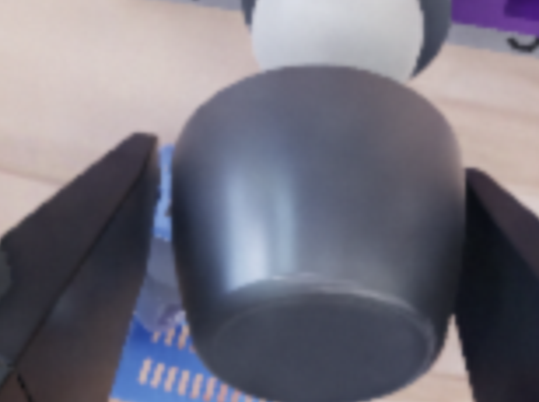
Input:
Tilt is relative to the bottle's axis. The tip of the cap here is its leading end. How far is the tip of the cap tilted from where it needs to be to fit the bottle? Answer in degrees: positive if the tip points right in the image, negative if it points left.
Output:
-9°
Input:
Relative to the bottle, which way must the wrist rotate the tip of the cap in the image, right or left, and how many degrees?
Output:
Right, 9 degrees
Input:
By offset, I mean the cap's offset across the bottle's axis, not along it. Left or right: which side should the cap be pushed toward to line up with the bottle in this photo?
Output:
left
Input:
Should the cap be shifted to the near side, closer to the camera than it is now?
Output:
Yes
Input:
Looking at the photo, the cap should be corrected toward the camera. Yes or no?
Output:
Yes
